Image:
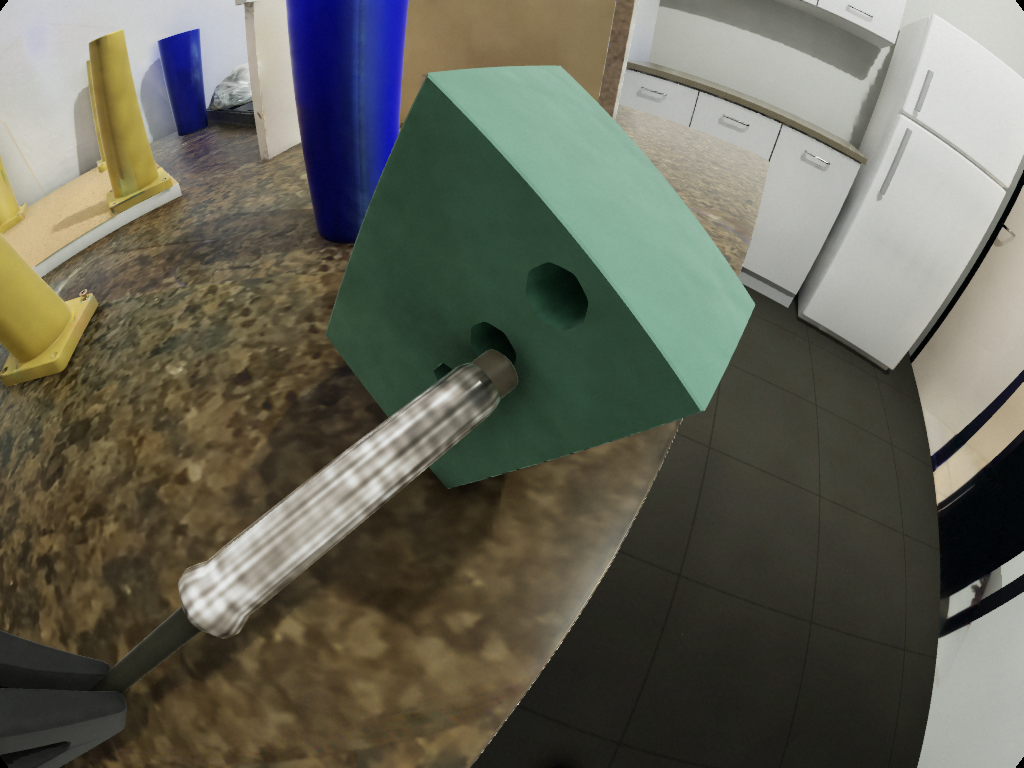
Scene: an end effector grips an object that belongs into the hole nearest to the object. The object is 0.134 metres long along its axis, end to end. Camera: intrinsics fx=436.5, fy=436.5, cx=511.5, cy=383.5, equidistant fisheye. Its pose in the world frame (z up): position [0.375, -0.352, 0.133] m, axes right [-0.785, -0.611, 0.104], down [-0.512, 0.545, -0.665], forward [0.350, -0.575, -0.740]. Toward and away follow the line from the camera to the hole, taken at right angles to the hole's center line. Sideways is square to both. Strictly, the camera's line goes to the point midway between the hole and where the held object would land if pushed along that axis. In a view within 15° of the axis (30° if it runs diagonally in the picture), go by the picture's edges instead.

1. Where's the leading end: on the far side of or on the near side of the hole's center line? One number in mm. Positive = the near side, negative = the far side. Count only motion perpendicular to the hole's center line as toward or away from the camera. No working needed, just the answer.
1.7
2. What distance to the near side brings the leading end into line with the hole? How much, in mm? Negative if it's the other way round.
-1.7
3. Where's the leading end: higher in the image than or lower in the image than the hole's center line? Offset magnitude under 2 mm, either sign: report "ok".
lower
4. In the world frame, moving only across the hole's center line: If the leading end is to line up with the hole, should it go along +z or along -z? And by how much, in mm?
+z, 0.5 mm
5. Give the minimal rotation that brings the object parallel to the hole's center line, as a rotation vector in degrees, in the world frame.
[10, 0, 7]
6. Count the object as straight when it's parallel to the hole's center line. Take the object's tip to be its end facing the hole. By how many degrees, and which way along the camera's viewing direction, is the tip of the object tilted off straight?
12° toward the camera
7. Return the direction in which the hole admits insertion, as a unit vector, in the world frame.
[0.00, -1.00, 0.00]
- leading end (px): (506, 364)
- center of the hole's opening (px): (492, 348)
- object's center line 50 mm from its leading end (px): (285, 541)
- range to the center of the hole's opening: 8.3 cm
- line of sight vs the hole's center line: 54 deg
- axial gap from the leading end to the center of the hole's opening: 1.1 mm
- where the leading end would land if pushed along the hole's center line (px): (510, 361)
